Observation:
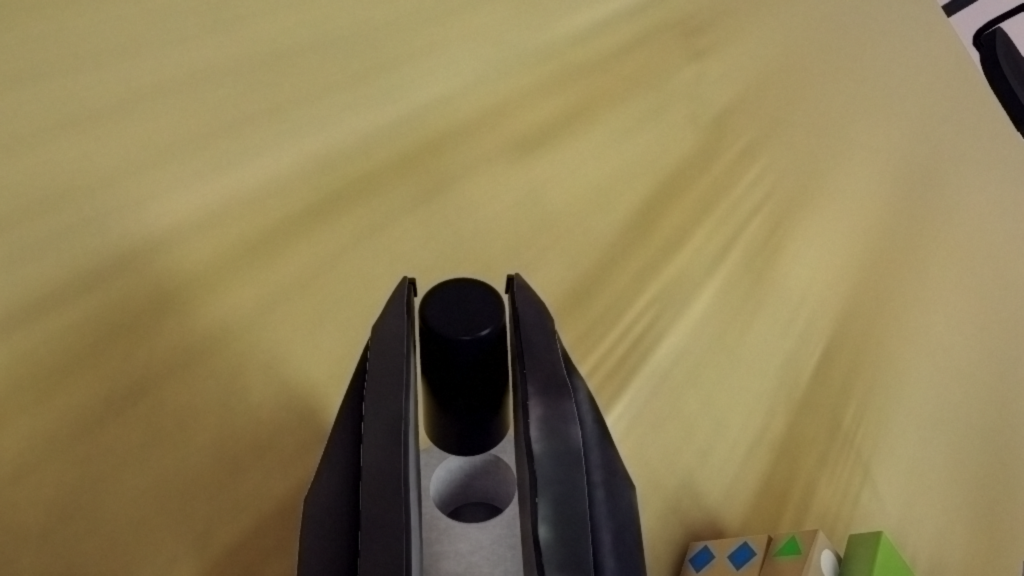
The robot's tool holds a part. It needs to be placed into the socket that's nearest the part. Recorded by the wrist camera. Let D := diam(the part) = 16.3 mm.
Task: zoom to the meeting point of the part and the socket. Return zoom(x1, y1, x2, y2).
zoom(290, 190, 670, 570)
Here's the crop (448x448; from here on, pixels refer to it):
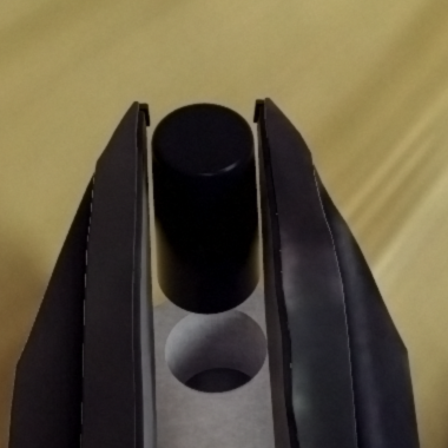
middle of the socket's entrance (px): (216, 348)
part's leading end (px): (208, 270)
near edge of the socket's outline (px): (218, 392)
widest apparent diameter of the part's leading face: 104 px
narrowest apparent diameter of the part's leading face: 86 px
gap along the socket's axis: 19.8 mm
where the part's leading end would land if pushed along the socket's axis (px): (213, 347)
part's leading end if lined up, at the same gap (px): (211, 271)

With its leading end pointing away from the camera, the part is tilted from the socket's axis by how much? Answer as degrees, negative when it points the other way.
5.7

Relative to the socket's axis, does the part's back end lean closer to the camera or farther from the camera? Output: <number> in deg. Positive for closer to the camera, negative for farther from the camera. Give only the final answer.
5.7
